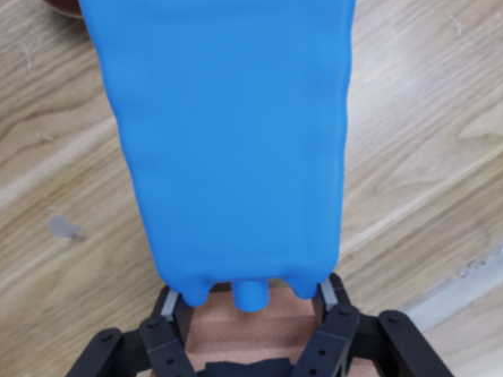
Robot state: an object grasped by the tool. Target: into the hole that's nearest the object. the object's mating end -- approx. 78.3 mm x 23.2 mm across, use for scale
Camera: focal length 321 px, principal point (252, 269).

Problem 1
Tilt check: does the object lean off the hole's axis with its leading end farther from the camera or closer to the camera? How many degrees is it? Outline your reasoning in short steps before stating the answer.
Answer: If it were straight, the object would be seen about 51° from end-on
It's seen about 52° from end-on
Its tail end leans 52 - 51 = 1° farther from the camera, so its leading end points closer to the camera
Final answer: closer, 1°
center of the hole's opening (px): (255, 333)
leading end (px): (251, 301)
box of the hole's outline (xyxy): [184, 314, 327, 354]
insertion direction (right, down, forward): [0.07, 0.84, 0.55]
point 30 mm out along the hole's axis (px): (251, 293)
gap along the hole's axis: 25.8 mm
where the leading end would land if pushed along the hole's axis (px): (254, 335)
